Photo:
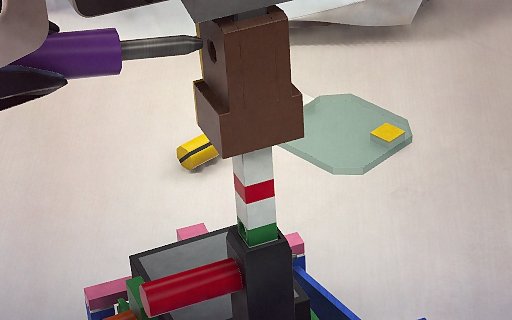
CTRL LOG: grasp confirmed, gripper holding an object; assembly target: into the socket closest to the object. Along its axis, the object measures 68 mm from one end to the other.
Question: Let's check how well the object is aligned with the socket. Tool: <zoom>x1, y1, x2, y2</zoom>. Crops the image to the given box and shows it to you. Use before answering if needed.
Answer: <zoom>110, 0, 230, 120</zoom>
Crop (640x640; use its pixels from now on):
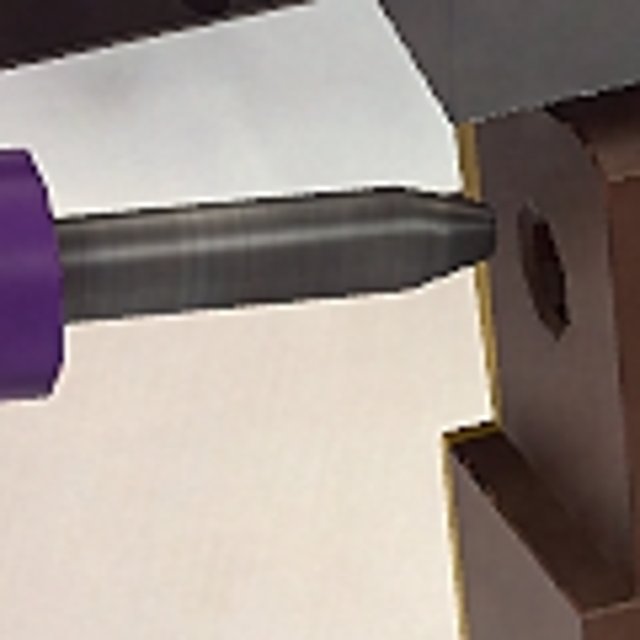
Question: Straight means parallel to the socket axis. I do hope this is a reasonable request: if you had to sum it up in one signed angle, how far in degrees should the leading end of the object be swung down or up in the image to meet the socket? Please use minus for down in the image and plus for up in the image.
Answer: +8°
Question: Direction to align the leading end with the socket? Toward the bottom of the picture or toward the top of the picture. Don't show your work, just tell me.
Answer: down
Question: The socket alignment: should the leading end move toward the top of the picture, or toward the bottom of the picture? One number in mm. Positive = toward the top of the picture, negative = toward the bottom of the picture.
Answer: -3.3
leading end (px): (491, 230)
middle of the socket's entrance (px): (544, 269)
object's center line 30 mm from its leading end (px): (41, 272)
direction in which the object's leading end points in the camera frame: [0.96, -0.12, 0.27]
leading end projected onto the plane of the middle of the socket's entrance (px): (528, 221)
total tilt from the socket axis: 8 degrees
